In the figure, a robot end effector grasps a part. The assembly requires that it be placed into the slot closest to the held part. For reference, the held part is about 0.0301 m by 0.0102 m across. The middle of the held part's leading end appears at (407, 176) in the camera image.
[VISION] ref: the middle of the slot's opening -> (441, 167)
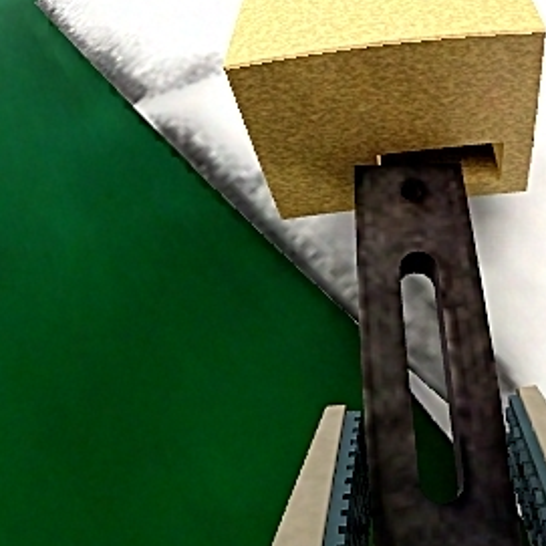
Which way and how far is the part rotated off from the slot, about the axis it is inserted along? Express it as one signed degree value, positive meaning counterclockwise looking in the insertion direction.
-6.8°
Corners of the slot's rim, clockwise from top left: (376, 155), (503, 142), (501, 179), (383, 192)
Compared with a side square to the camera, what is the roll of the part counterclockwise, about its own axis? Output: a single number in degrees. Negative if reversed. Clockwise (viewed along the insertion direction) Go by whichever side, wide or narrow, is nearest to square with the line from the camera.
-6.2
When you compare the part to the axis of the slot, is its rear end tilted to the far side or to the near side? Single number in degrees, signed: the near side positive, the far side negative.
-1.8
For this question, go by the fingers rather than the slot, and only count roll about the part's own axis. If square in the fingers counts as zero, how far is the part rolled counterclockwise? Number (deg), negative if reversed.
-6.0
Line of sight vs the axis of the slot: 46.5°
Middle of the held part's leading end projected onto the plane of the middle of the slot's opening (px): (406, 172)
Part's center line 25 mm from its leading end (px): (414, 248)
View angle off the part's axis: 48.8°
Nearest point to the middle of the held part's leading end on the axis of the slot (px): (442, 171)
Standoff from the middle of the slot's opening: 2 mm
